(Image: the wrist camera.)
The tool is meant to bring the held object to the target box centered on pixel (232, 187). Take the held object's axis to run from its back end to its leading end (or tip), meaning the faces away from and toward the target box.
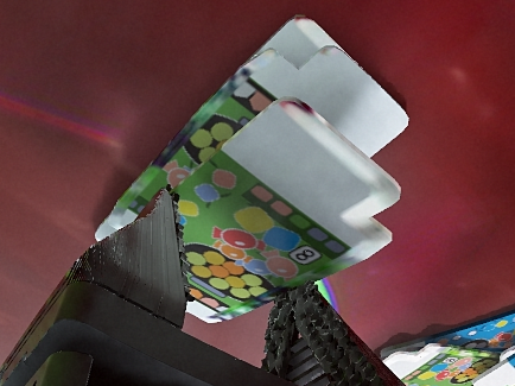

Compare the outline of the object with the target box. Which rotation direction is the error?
Counterclockwise
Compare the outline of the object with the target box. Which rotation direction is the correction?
Clockwise
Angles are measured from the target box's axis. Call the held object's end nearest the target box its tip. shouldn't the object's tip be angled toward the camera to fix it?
no
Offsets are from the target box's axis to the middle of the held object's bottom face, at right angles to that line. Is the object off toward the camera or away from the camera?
away from the camera
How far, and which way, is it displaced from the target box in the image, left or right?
1 mm left
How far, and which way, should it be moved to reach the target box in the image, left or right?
1 mm right
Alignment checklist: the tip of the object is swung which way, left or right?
right
